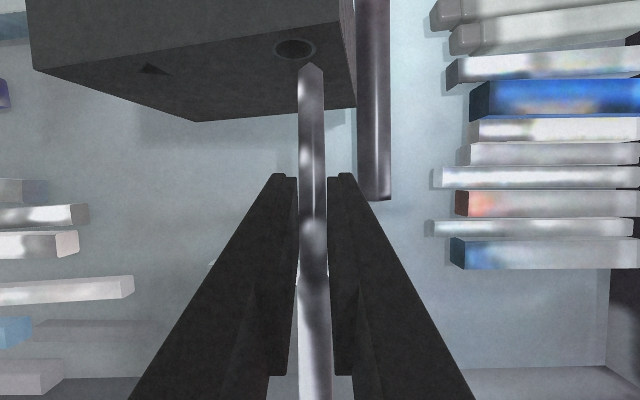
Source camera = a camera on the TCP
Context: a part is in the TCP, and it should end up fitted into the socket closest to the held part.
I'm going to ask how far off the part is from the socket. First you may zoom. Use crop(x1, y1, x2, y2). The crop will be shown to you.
crop(250, 30, 390, 170)
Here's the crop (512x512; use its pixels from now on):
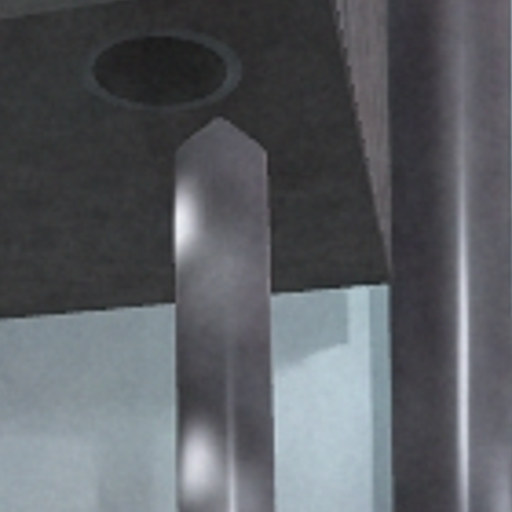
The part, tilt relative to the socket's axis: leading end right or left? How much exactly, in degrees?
Right, 1°
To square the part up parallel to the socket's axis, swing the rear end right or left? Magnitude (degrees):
Right, 1°
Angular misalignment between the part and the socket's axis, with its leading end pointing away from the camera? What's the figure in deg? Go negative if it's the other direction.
7
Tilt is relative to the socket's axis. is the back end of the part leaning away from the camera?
no
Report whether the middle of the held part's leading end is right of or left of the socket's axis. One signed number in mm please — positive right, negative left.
4.9
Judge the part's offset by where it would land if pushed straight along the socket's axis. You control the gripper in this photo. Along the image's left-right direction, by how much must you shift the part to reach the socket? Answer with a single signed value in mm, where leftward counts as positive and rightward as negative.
+4.9 mm
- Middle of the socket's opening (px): [160, 72]
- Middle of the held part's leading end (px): [220, 121]
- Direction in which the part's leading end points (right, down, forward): [-0.02, -1.00, 0.05]
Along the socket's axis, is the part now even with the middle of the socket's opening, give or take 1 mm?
No
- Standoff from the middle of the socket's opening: 3.8 mm
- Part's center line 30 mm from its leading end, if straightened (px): [232, 472]
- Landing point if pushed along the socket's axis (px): [218, 75]
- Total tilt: 7°
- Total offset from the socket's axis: 4.9 mm
